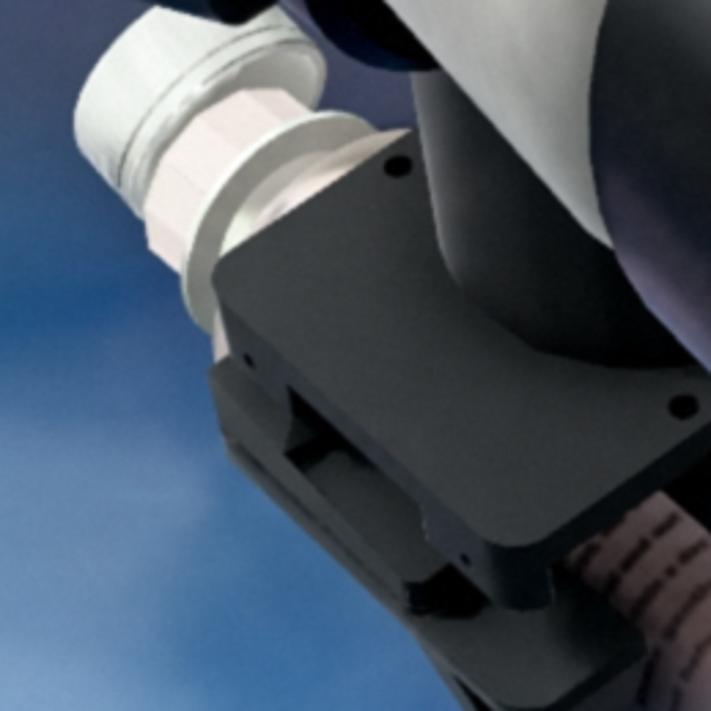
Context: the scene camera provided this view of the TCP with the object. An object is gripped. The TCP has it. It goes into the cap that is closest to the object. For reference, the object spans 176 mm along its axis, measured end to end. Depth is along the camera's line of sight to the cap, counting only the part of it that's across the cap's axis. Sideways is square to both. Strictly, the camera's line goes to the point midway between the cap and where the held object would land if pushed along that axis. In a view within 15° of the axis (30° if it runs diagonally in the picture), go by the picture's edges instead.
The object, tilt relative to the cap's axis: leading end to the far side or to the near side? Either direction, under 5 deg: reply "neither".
Far side
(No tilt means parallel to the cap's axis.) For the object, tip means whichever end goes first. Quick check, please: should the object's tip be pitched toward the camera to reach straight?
Yes
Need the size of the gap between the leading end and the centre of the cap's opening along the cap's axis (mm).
5.5
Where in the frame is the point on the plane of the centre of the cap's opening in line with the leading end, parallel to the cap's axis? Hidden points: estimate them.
[207, 156]
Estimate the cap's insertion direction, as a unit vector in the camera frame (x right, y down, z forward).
[-0.59, -0.65, 0.47]
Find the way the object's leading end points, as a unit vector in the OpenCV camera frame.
[-0.58, -0.48, 0.66]
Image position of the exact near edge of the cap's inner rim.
[197, 97]
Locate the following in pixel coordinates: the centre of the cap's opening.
[231, 134]
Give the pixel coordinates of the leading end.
[228, 179]
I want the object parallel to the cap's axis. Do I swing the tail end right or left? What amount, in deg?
6 deg left
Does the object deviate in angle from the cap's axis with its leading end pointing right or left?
Left
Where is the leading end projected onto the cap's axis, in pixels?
[252, 157]
